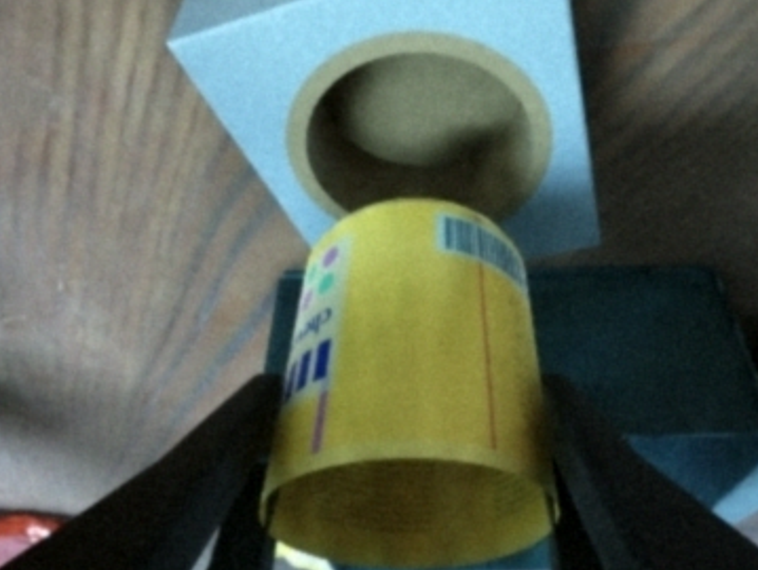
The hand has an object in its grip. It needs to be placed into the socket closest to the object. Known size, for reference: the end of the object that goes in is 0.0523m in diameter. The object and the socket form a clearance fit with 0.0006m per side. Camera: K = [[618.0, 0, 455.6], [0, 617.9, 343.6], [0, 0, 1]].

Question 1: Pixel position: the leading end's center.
(416, 270)

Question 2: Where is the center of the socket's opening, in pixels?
(420, 155)

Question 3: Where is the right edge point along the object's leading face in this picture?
(514, 272)

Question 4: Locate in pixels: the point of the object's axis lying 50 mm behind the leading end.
(412, 457)

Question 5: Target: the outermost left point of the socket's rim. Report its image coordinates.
(306, 152)

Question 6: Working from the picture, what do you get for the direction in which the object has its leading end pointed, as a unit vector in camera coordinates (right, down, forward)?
[-0.02, -0.80, 0.61]

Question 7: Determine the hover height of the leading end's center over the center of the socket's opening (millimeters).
20.3 mm

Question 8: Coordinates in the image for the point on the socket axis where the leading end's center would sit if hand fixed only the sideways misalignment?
(420, 217)

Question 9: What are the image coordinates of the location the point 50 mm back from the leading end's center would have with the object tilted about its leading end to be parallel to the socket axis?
(414, 464)

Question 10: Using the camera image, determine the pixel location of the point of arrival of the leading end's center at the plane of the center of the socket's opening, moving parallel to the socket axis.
(417, 211)

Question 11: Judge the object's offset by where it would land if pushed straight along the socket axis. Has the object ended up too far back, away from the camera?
Yes

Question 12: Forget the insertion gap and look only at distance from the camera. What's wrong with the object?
Too far from the camera.

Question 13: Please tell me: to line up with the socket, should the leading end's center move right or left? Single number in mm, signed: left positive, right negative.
-0.6

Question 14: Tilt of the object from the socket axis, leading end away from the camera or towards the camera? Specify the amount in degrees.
Away, 3.7 deg
